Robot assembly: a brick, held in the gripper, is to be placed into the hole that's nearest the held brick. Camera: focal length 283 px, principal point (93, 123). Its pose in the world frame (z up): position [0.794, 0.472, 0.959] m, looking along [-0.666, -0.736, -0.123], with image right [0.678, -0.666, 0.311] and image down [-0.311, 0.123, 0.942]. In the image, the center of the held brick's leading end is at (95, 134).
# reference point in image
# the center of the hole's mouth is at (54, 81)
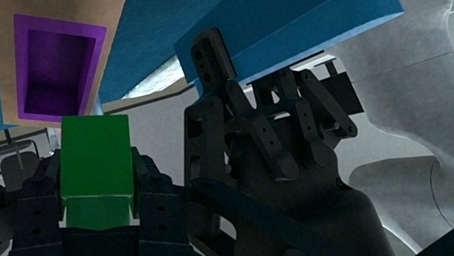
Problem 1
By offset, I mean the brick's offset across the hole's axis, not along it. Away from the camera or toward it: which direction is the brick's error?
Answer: Away from the camera.

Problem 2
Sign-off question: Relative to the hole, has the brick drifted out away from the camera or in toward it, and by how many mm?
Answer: Out away from the camera, 12 mm

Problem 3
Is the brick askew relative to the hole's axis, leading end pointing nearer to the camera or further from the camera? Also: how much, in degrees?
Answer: nearer, 16°

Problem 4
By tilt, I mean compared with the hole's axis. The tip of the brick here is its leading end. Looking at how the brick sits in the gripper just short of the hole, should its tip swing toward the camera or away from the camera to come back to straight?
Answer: Its tip should swing 16° away from the camera.

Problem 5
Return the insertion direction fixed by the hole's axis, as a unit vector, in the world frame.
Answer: [-0.15, -0.51, -0.85]

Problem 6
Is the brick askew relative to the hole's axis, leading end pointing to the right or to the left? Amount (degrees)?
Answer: left, 1°

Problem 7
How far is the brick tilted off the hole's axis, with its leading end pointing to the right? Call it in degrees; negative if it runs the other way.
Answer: -1

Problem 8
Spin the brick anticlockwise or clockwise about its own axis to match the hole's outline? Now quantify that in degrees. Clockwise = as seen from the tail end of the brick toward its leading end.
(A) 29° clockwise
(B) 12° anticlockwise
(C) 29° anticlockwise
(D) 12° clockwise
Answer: D

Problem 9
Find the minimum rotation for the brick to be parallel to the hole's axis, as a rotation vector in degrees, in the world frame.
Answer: [-11, 11, -5]

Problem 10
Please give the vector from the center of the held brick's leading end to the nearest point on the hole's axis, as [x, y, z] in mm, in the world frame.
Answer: [-5.6, 22.2, -12.3]

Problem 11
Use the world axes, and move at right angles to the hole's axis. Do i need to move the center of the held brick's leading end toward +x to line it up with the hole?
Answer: no

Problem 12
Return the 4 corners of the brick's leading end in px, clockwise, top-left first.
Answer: (60, 116), (128, 113), (118, 147), (71, 149)

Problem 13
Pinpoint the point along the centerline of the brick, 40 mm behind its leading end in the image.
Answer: (97, 209)

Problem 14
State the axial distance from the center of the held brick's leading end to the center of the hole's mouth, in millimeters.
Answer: 29 mm

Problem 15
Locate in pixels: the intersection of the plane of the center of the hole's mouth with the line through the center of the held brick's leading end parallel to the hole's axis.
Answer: (93, 95)

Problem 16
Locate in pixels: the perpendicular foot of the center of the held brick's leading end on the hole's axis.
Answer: (51, 121)

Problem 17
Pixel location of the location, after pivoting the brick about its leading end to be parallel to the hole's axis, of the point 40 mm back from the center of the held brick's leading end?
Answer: (97, 205)

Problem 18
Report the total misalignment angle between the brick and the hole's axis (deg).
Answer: 16°
